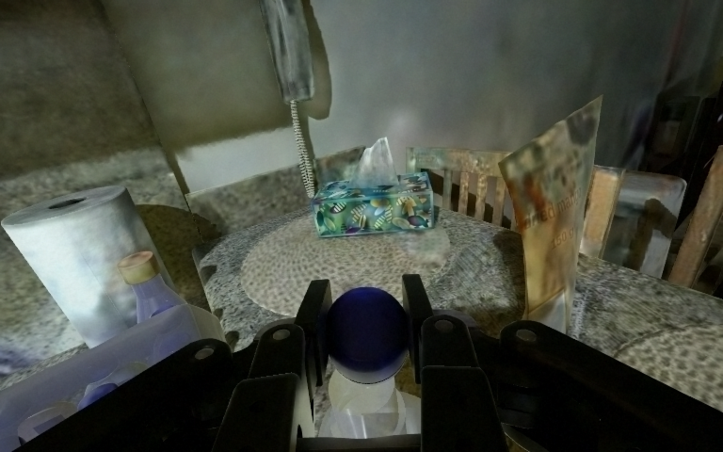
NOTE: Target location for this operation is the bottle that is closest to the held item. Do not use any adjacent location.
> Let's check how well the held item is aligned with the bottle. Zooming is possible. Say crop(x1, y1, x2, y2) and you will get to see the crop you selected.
crop(270, 252, 470, 452)
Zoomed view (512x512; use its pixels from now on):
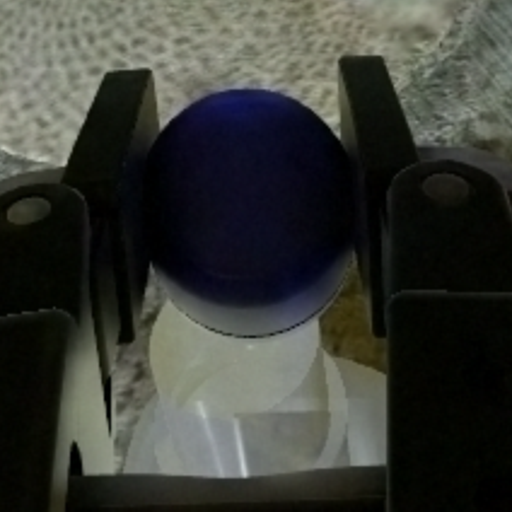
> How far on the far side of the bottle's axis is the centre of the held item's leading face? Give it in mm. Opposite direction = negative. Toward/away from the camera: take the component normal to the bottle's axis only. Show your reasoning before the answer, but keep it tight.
Bottom at (252, 232), bottle at (233, 333)
Gap along the axis ≈ 13.0 mm
Pushed straight on, it lands at (263, 292)
Its miss has a component of 34.1 px away from the camera
Scale that way ≈ 5.51 px/mm
Offset = 34.1 / 5.51 = 6.2 mm
Answer: 6.2
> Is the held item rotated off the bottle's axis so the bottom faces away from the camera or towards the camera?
Away
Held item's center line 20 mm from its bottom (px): (242, 180)
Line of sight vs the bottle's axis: 38°
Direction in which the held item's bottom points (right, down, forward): [0.08, 0.64, 0.77]
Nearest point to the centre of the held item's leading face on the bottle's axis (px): (220, 273)
